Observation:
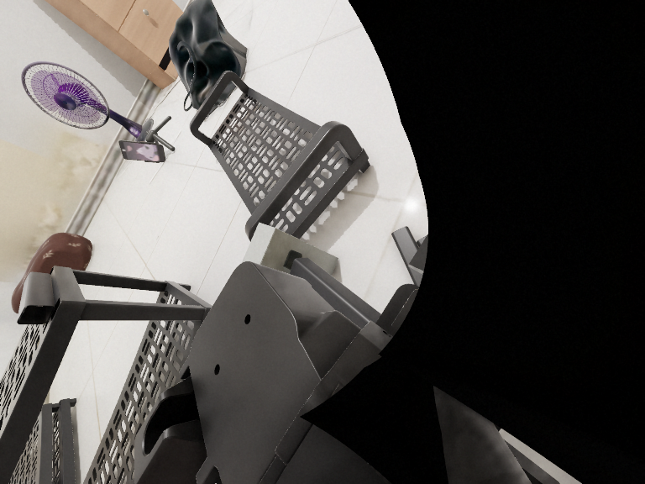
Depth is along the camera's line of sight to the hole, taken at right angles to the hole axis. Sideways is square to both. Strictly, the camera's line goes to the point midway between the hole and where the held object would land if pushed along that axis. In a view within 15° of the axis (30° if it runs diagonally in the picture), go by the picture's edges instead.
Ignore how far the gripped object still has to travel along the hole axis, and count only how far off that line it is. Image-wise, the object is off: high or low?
Low
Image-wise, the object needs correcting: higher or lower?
Higher
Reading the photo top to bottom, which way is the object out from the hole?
Toward the bottom
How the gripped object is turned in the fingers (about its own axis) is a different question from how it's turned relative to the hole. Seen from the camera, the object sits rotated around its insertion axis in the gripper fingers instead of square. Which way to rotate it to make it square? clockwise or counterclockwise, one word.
clockwise
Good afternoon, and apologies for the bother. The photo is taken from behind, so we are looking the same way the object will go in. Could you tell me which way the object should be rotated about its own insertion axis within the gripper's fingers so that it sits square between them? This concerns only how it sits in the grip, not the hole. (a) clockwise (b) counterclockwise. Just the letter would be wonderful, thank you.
a
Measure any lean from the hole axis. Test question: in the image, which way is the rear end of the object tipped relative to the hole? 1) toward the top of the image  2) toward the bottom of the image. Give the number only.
2
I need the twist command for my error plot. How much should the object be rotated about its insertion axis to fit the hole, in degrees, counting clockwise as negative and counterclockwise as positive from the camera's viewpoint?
-18°
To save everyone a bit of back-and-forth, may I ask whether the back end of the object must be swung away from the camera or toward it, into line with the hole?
Away
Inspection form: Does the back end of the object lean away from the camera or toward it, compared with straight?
The back end leans 2° toward the camera.
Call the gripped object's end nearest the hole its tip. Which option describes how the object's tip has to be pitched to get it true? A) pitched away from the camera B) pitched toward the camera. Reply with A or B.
B
